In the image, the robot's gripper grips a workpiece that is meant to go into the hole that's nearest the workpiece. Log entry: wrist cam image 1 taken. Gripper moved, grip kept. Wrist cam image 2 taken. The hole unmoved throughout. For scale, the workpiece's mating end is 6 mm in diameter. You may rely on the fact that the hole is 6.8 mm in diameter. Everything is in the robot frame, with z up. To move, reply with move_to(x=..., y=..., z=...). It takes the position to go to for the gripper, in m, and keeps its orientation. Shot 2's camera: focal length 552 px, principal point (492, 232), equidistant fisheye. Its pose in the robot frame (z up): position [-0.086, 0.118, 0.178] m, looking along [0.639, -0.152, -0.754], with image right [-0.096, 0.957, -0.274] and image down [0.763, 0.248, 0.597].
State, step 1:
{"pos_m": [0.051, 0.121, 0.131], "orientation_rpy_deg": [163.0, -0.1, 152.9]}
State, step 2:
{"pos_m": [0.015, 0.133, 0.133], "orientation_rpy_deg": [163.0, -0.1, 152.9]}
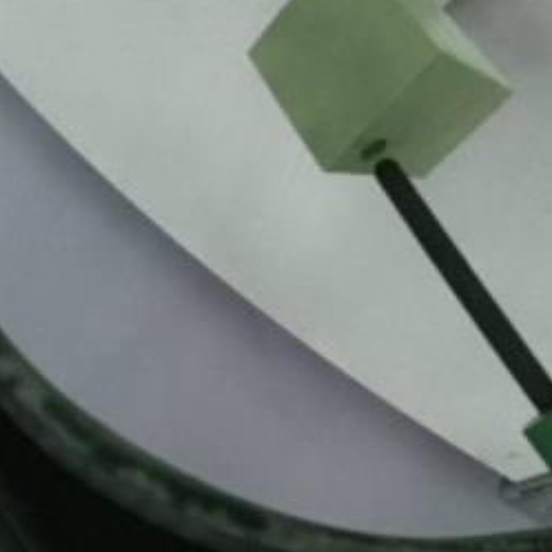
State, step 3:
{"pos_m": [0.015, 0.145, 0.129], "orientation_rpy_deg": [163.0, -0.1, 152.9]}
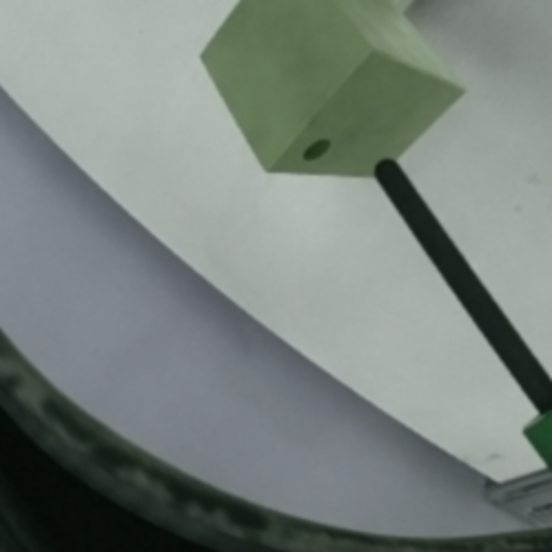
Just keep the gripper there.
move_to(x=0.015, y=0.145, z=0.129)
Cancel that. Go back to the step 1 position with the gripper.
move_to(x=0.051, y=0.121, z=0.131)
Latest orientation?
[163.0, -0.1, 152.9]
